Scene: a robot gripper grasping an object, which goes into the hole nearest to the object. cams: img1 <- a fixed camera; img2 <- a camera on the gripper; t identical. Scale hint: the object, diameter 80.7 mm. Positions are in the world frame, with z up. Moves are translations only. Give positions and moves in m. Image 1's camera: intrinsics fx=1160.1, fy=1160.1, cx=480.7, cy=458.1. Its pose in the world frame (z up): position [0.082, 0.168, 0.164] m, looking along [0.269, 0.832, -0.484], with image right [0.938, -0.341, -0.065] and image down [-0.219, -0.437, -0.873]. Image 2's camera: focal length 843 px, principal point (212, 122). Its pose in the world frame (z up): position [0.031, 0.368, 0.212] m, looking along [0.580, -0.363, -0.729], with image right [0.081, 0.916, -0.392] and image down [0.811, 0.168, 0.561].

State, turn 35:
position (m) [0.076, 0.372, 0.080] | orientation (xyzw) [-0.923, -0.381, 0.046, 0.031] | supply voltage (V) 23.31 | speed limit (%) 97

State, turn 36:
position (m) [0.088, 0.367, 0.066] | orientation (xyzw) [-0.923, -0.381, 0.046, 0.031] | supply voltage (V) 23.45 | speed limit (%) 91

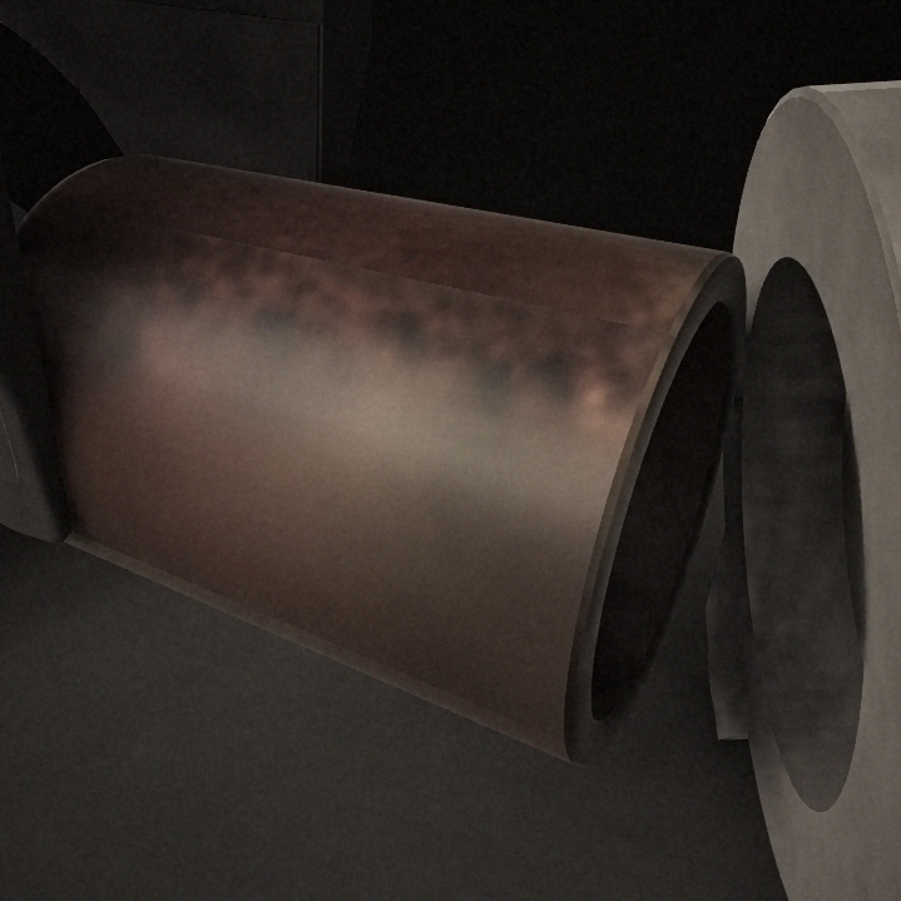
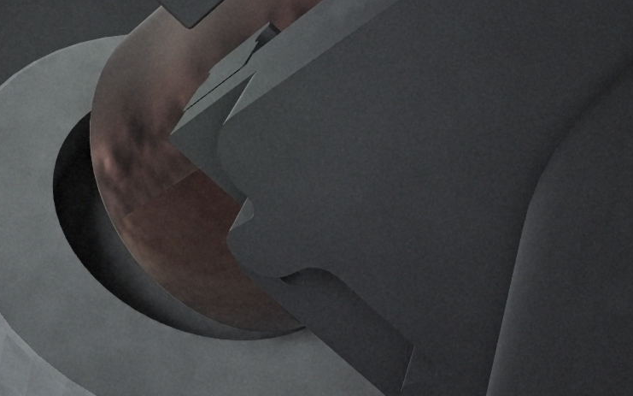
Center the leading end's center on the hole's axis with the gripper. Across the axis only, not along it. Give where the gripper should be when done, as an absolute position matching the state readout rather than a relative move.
[0.087, 0.364, 0.064]
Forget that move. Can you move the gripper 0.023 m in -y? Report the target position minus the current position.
[0.000, -0.023, 0.000]
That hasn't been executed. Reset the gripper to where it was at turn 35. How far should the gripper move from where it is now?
[-0.012, 0.005, 0.014]
